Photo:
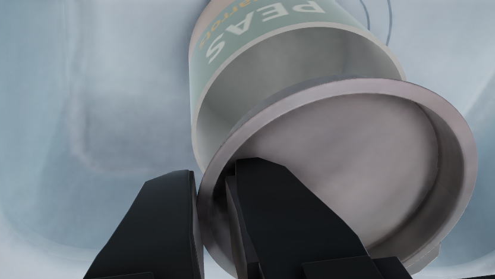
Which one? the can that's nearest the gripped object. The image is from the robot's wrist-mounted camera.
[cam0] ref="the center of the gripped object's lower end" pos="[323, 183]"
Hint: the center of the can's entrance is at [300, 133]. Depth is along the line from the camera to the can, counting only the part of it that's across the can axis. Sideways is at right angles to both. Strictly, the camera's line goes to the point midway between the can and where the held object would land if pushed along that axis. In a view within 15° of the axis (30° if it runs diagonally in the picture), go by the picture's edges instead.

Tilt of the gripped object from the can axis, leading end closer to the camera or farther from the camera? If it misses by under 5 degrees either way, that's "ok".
ok
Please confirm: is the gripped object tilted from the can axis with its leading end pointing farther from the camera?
yes
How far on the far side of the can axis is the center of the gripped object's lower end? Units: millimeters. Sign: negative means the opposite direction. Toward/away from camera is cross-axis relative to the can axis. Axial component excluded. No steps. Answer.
4.8
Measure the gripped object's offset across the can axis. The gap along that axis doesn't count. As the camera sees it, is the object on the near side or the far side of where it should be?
the far side
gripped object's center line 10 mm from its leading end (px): [335, 209]
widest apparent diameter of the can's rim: 216 px
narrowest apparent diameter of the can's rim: 172 px
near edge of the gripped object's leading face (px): [281, 89]
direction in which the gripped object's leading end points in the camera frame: [-0.09, -0.59, 0.80]
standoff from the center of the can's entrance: 17.5 mm
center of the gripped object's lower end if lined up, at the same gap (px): [317, 171]
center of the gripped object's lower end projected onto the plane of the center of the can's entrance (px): [306, 145]
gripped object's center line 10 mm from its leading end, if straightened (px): [336, 211]
